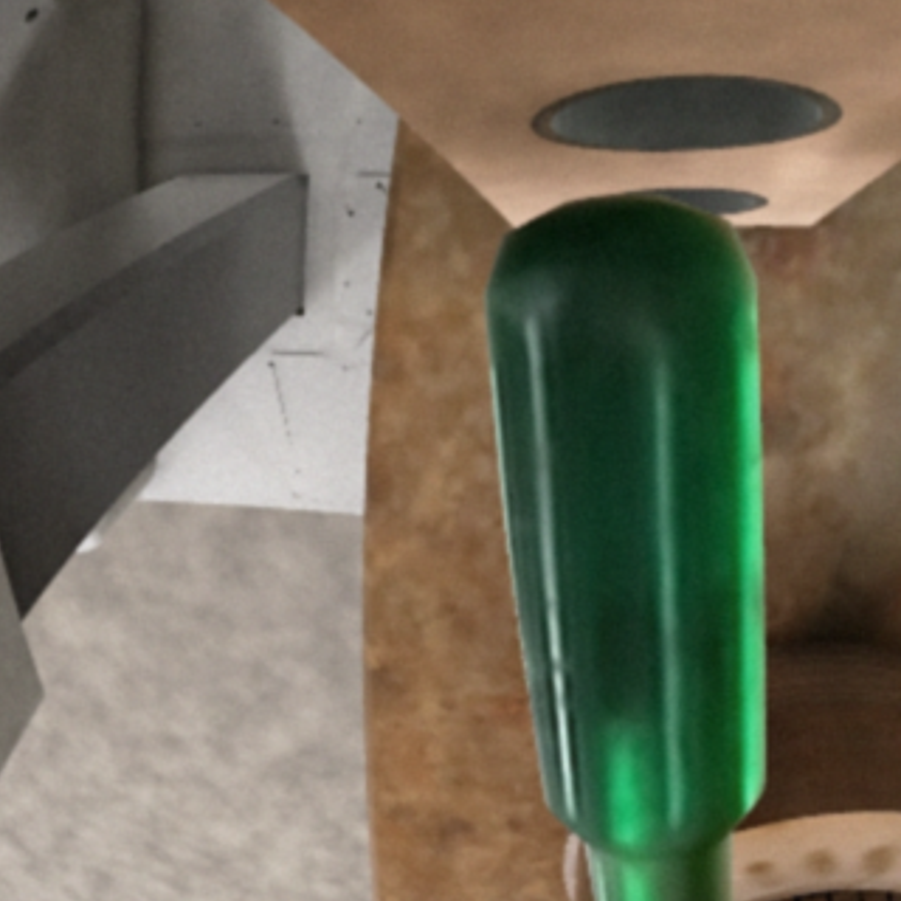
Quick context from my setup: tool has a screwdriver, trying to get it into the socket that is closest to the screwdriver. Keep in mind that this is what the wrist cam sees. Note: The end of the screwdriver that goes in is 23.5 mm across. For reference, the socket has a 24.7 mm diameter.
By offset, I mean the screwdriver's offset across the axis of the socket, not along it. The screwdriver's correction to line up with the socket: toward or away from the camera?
Away
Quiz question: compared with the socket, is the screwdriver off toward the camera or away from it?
Toward it
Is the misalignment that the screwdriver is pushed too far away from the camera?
No
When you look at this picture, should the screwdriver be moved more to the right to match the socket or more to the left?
right
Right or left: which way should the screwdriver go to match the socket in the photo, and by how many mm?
Right, 7 mm
